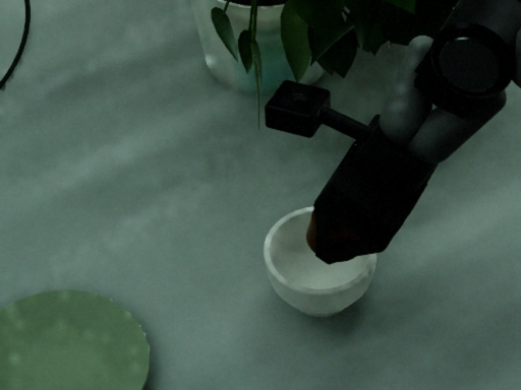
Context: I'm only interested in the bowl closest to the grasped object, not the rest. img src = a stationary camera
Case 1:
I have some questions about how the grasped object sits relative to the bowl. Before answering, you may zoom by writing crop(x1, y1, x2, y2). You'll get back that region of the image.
crop(250, 150, 470, 370)
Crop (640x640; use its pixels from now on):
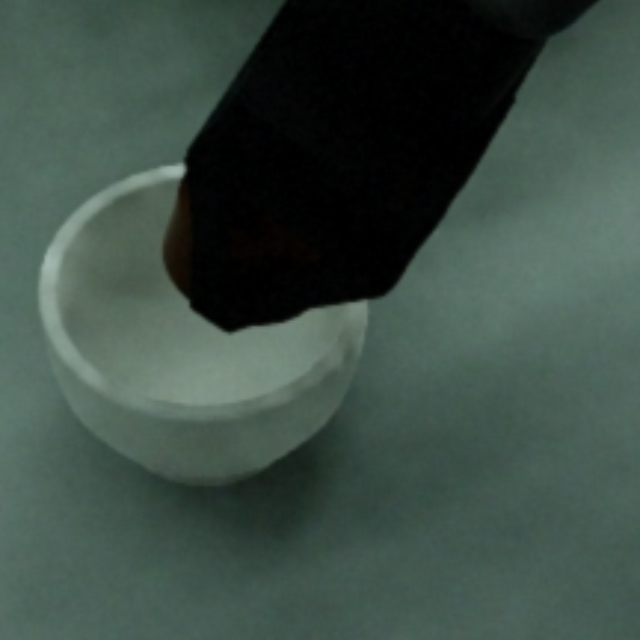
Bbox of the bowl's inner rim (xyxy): [56, 174, 350, 403]
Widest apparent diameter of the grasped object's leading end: 166 px
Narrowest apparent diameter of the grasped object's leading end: 119 px
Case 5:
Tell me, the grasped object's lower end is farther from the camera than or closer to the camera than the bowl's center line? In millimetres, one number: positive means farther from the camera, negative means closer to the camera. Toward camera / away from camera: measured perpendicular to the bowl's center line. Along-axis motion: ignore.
-10.3
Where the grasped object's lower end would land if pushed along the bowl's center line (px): (243, 313)
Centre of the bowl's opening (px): (203, 286)
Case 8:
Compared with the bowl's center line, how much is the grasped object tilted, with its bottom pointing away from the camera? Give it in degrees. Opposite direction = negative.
-3.3
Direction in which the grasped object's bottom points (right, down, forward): [-0.18, 0.68, 0.71]
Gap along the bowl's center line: 22.3 mm
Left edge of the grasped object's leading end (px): (161, 254)
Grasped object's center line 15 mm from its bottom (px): (253, 230)
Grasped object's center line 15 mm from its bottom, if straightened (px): (242, 232)
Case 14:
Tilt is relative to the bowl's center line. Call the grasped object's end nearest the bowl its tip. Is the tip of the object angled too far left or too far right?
Too far left
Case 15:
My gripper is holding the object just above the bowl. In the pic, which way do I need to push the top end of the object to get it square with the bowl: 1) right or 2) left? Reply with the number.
2
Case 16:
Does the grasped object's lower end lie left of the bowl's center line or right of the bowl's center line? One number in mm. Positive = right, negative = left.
11.5
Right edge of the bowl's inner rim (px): (351, 284)
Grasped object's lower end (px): (242, 265)
